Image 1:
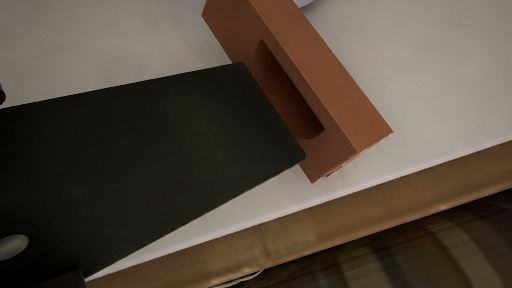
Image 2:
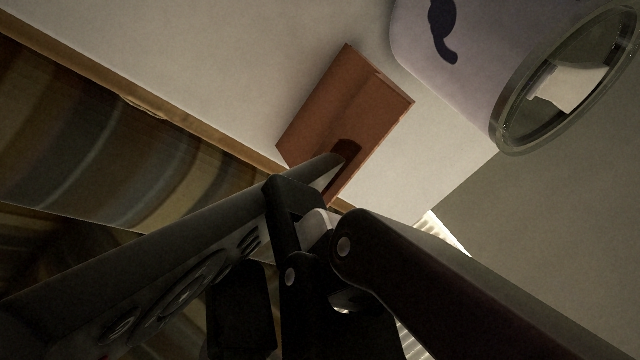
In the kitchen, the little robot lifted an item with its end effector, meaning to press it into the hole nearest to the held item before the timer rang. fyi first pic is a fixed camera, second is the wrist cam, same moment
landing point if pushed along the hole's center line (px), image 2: (323, 173)
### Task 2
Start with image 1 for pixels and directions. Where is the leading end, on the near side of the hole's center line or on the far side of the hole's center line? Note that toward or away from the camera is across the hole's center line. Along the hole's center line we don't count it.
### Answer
near side
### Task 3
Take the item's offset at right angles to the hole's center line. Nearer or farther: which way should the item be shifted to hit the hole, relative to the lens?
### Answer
Farther
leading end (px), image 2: (316, 177)
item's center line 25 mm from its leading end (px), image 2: (297, 189)
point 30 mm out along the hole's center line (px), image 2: (311, 177)
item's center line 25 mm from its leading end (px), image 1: (200, 141)
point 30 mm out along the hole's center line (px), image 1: (210, 115)
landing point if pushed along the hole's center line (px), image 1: (289, 109)
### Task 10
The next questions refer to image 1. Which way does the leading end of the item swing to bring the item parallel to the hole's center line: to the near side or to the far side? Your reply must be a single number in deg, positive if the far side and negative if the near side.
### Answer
1
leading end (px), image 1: (265, 118)
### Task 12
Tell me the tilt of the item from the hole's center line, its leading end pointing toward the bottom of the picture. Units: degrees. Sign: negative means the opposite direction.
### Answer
-1
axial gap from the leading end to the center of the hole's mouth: 11.9 mm
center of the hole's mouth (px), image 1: (280, 95)
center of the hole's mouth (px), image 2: (330, 165)
